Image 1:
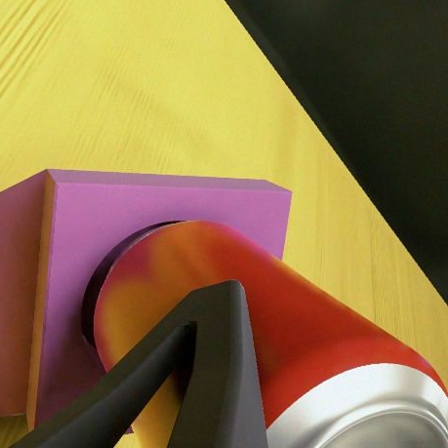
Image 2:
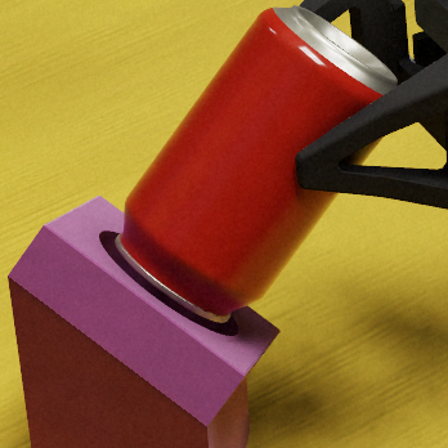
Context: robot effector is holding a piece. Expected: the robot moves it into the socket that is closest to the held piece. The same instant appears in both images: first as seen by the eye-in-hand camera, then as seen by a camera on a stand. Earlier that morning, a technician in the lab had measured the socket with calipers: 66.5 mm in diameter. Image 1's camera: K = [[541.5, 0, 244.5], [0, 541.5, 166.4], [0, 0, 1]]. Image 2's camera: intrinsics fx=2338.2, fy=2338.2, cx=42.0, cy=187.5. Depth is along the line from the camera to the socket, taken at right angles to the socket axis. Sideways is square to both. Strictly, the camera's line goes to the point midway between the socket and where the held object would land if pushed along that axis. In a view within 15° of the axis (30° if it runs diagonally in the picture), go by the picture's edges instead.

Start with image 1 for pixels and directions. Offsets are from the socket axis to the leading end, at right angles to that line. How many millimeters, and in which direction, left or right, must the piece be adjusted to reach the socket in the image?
4.0 mm, left
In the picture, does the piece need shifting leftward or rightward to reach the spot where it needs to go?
It needs shifting leftward.
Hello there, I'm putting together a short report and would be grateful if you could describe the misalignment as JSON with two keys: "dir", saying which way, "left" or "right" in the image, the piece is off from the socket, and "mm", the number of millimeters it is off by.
{"dir": "right", "mm": 4.0}
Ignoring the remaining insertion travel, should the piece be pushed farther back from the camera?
Yes.
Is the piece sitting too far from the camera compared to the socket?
No
